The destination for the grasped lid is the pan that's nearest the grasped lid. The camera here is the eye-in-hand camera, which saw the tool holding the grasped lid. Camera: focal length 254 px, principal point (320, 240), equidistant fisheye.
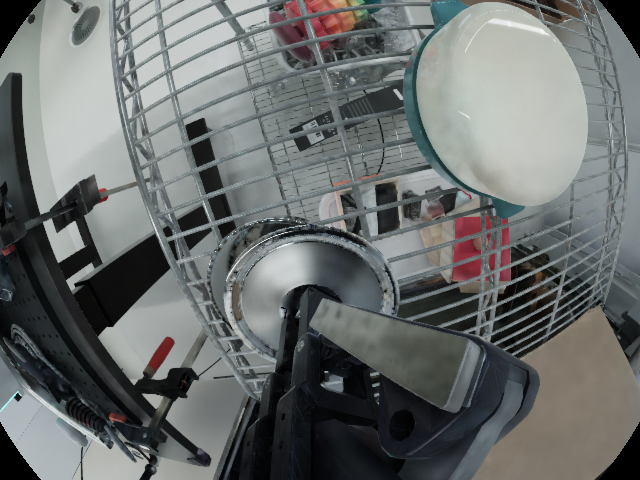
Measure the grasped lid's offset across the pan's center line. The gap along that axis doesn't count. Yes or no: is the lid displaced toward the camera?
Yes
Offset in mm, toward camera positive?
4.7 mm
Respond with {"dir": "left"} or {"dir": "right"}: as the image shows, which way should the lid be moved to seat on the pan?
{"dir": "left"}
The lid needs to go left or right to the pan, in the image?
Left
